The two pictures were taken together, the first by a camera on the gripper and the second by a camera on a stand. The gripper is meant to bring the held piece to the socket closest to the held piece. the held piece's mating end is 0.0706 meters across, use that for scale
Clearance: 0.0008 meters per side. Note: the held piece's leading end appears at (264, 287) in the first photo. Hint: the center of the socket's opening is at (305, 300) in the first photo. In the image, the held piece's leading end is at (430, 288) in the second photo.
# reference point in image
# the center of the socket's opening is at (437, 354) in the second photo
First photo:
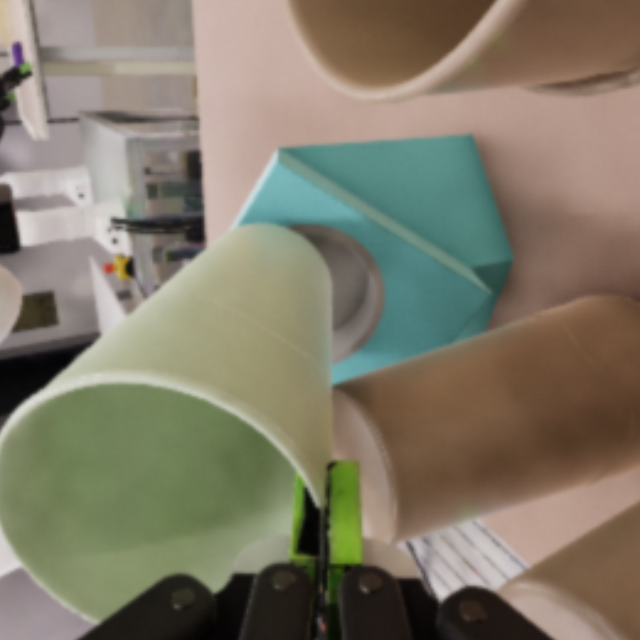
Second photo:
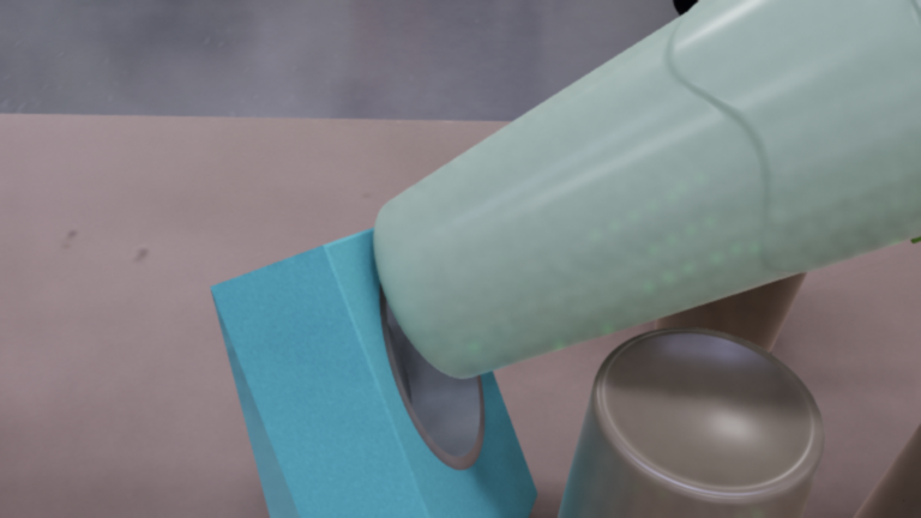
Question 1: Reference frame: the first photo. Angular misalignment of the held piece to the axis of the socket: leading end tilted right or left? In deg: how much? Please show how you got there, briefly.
Leading end at (264, 287)
50 mm back along its center line: (244, 332)
If it were straight, that would be at (261, 330)
The difference has a component of 16.9 px left
At about 2.38 px/mm, that's 16.9 / 2.38 = 7.1 mm
Its rear end leans asin(7.1 / 50) = 8° that way, so its leading end points right
So: Right, 8°

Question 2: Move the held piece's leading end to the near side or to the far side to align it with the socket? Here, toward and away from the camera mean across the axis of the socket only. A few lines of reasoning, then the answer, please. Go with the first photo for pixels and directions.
The first photo: leading end at (264, 287), socket at (305, 300)
The second photo: leading end at (430, 288), socket at (437, 354)
Let g be the gap along the axis, d the offset away from the first photo's camera, and s the offset to the right in the first photo
s ≈ -20.7 mm
In the first photo it looks -8.5 mm out along the axis: 0.39 g + 0.92 d + 0.08 s = -8.5
In the second photo it looks 4.3 mm out along the axis: 0.93 g - 0.27 d + 0.24 s = 4.3
Solving: g = 7.0 mm, d = -10.4 mm
So: Far side

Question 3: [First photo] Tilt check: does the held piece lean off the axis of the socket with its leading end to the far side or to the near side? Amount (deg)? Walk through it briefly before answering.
Leading end at (264, 287)
50 mm back along its center line: (244, 332)
If it were straight, that would be at (261, 330)
The difference has a component of 2.3 px to the far side
At about 2.15 px/mm, that's 2.3 / 2.15 = 1.1 mm
Its rear end leans asin(1.1 / 50) = 1° that way, so its leading end points to the near side
So: Near side, 1°

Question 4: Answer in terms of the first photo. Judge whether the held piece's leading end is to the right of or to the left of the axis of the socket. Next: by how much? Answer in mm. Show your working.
Leading end at (264, 287), socket at (305, 300)
Gap along the axis ≈ 7.0 mm
Pushed straight in, it lands at (265, 282)
Its miss has a component of 40.5 px left
Scale that way ≈ 1.96 px/mm
Offset = 40.5 / 1.96 = 20.7 mm
So: Left, 20.7 mm
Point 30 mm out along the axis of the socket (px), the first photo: (308, 325)
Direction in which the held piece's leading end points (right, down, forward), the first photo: [0.14, -0.41, 0.90]
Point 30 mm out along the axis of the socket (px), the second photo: (515, 330)
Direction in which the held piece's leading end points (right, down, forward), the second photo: [-0.83, 0.39, 0.40]
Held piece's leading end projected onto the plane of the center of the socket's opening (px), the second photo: (412, 294)
